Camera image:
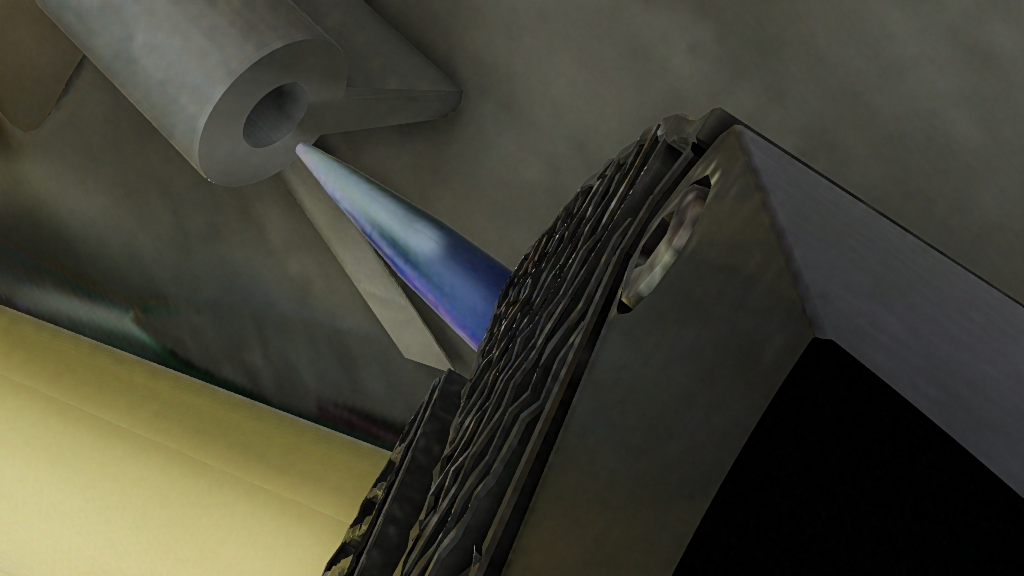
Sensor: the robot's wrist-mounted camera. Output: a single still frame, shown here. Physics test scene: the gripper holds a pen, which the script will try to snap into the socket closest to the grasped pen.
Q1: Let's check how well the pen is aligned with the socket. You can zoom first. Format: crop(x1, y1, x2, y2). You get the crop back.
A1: crop(80, 0, 450, 370)
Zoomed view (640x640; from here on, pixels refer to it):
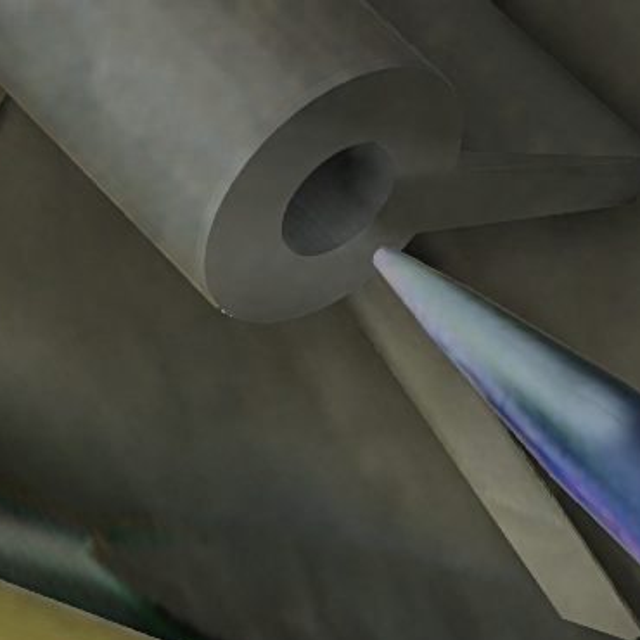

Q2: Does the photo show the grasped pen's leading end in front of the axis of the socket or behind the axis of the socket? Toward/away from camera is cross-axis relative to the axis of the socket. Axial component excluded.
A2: in front

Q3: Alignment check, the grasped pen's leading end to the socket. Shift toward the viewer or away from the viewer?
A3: away

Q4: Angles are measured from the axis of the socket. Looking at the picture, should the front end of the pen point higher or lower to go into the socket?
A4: higher

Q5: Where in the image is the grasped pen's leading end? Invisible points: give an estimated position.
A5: (379,253)

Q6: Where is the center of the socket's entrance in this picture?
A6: (340,200)

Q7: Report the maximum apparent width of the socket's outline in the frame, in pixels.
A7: 142

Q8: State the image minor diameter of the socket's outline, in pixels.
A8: 77

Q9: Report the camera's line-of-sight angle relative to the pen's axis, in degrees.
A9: 62

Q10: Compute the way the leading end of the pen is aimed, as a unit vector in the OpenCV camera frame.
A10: [-0.75, -0.62, 0.22]

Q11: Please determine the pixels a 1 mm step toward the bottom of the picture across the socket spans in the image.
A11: 16.0

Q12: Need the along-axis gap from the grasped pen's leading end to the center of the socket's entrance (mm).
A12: 6

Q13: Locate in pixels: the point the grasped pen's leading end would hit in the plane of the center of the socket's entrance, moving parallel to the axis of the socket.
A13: (311,186)

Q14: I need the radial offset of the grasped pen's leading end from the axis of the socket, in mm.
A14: 3
